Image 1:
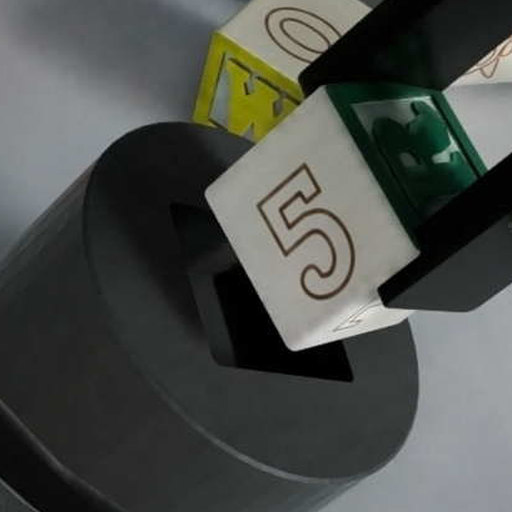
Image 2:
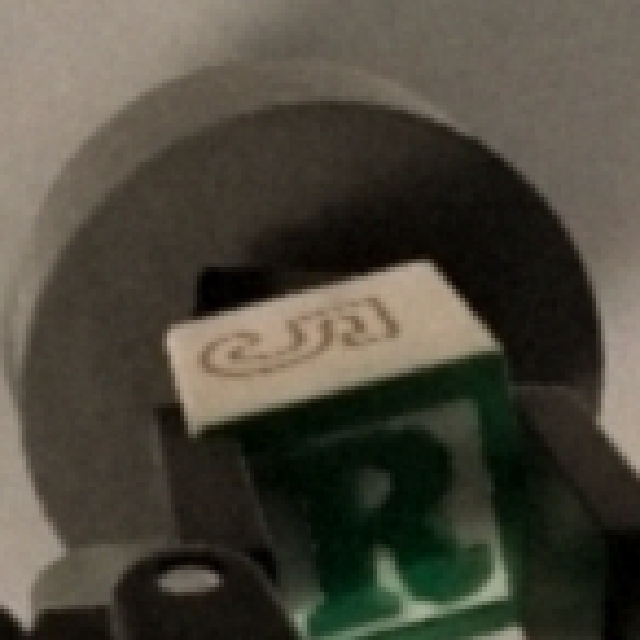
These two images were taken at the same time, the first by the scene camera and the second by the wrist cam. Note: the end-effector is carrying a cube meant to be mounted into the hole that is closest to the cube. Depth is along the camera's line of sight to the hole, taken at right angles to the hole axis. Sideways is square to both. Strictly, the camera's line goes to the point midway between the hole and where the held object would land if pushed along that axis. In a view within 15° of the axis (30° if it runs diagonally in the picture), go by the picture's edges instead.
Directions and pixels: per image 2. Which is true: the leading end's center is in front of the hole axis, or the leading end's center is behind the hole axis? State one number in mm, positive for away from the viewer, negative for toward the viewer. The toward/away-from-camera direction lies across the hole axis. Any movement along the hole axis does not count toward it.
-3.4
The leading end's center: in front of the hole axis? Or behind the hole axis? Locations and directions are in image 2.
in front
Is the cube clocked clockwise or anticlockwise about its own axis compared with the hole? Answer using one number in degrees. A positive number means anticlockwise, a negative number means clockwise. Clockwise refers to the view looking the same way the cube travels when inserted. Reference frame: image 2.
+18
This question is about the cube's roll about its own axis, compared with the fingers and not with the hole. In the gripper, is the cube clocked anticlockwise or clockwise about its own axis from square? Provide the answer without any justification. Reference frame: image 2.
anticlockwise
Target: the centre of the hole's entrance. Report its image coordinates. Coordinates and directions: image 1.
(262, 293)
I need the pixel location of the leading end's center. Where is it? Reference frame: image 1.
(302, 260)
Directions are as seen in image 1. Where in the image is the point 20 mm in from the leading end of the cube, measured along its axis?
(382, 196)
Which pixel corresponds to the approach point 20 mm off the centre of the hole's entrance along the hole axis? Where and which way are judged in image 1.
(336, 230)
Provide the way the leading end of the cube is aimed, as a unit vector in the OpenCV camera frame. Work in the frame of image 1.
[-0.64, 0.51, 0.57]
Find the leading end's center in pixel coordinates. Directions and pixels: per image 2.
(325, 416)
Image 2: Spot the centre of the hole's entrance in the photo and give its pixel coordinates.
(320, 399)
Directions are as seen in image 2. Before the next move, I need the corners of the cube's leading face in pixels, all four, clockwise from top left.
(160, 327), (430, 255), (480, 499), (224, 568)
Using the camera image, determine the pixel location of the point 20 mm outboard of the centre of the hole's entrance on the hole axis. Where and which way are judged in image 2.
(352, 462)
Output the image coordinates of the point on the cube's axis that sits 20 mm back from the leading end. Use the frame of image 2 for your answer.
(357, 486)
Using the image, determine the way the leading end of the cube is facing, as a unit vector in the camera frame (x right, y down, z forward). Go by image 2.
[-0.04, -0.28, 0.96]
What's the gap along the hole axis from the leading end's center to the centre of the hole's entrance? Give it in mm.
13.3 mm
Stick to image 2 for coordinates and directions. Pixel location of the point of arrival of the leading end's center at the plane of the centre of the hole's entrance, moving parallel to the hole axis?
(305, 377)
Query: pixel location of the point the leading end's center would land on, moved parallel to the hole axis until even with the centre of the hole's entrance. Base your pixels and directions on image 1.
(253, 301)
